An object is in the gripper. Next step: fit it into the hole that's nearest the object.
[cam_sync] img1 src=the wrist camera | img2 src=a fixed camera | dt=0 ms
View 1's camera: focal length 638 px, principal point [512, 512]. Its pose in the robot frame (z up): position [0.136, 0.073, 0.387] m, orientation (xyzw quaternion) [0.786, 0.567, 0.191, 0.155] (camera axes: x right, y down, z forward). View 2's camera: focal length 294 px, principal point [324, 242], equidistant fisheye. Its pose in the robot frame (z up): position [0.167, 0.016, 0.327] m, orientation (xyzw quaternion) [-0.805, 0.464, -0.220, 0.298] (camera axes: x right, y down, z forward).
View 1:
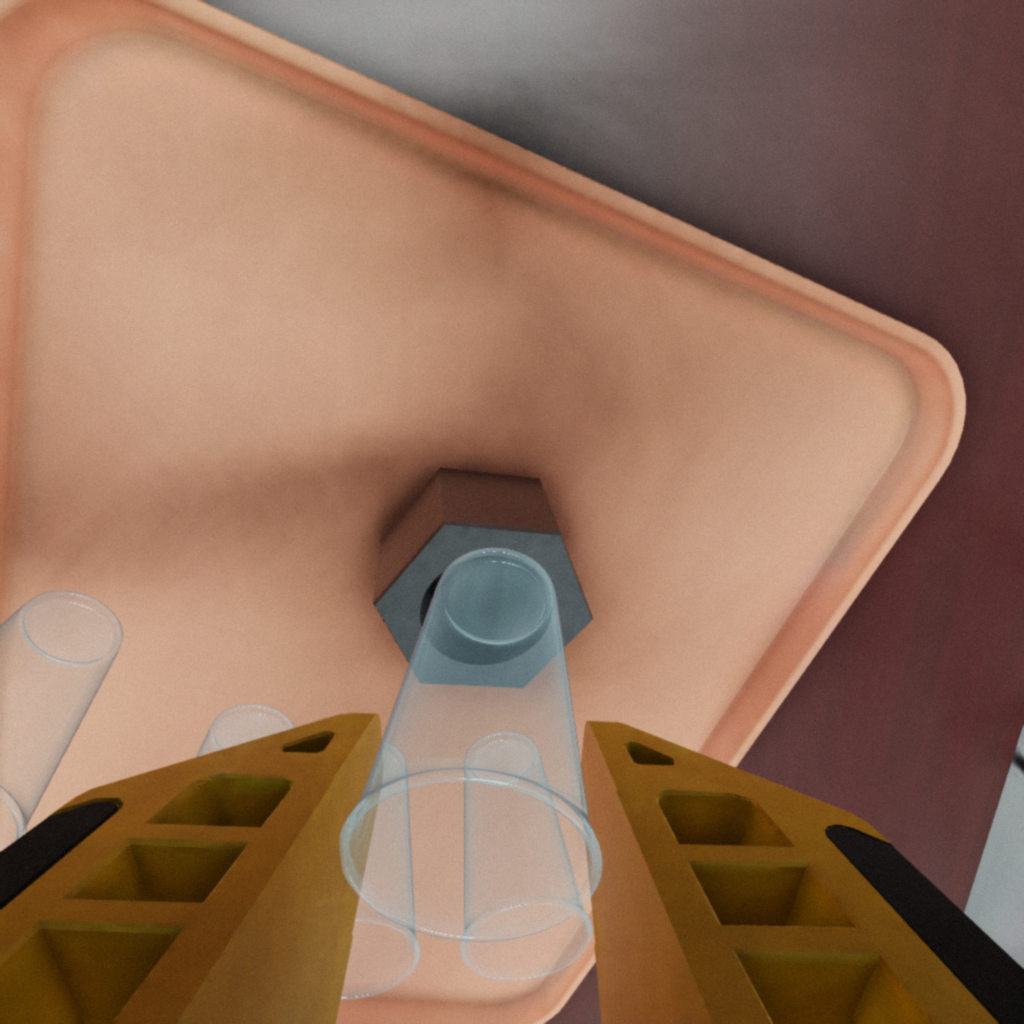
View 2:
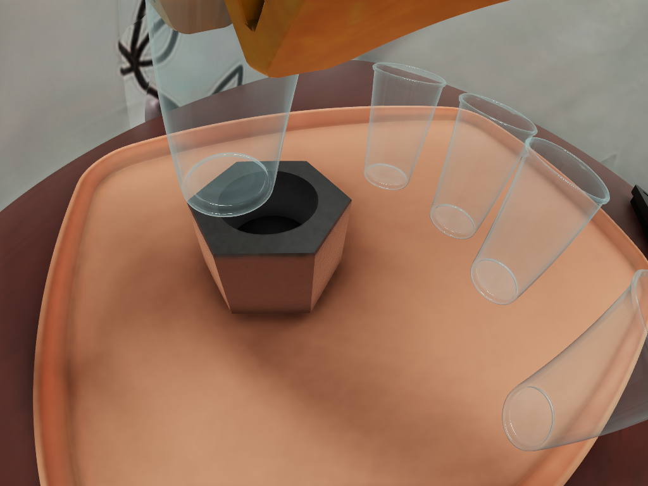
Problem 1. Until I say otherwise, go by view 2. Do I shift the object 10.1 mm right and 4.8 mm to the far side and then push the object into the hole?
No. Swing the object's tail end 5° left and 8° to the far side, pivoting on its leading end. Then make that move, and guide it straight in.
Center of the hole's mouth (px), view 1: [487, 613]
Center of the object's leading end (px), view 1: [496, 598]
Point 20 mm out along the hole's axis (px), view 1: [496, 675]
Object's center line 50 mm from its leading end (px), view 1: [472, 831]
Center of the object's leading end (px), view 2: [227, 181]
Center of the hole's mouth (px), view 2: [267, 198]
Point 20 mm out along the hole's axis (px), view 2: [264, 135]
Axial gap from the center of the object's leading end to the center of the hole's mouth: 10.5 mm
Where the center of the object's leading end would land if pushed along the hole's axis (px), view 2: [232, 213]
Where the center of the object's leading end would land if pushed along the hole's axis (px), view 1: [491, 569]
